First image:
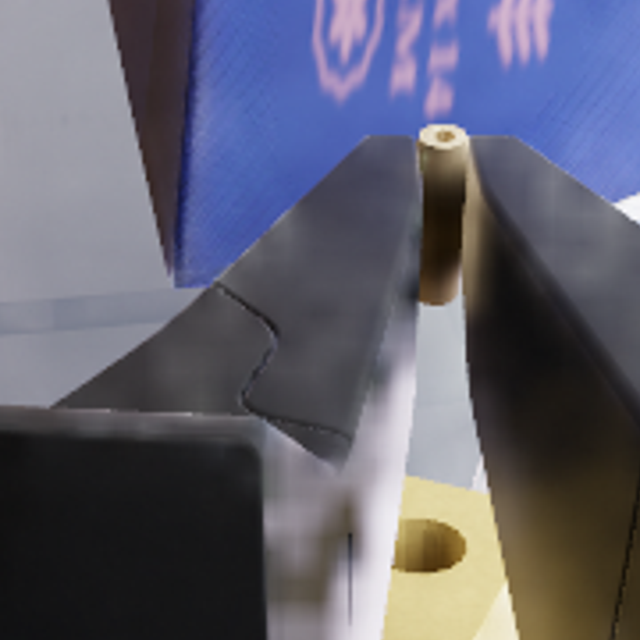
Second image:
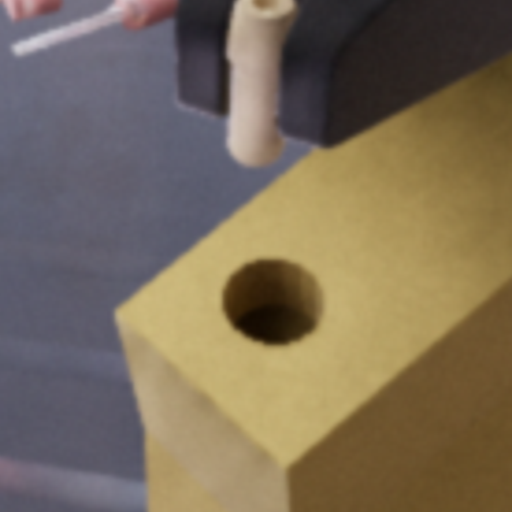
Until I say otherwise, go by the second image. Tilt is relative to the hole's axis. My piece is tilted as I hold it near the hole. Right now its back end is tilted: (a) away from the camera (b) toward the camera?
a

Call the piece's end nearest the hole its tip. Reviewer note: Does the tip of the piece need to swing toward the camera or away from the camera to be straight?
The tip needs to swing 10° away from the camera.

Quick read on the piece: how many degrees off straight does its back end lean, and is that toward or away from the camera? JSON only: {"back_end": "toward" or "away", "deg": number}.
{"back_end": "away", "deg": 10}

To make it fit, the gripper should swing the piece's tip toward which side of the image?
Right

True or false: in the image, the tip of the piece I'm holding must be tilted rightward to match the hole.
True

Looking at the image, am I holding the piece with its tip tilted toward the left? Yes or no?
Yes
